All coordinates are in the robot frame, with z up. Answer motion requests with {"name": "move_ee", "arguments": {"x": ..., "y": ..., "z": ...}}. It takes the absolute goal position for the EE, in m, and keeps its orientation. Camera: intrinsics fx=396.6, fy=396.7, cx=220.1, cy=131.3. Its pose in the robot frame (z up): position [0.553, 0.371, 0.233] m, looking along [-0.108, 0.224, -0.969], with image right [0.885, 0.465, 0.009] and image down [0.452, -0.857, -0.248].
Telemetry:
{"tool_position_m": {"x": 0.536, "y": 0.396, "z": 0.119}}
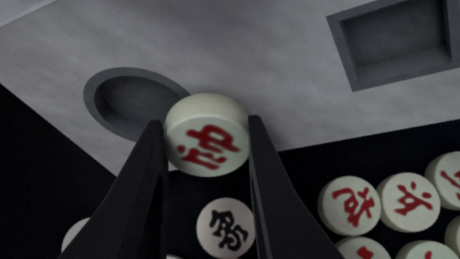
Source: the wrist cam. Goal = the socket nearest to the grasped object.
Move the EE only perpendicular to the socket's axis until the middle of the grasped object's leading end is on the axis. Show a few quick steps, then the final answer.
Now at {"x": 0.536, "y": 0.396, "z": 0.119}
Move by {"x": -0.020, "y": -0.008, "z": -0.001}
x: 0.536 - 0.020 = 0.516
y: 0.396 - 0.008 = 0.388
z: 0.119 - 0.001 = 0.118
So: {"name": "move_ee", "arguments": {"x": 0.516, "y": 0.388, "z": 0.118}}
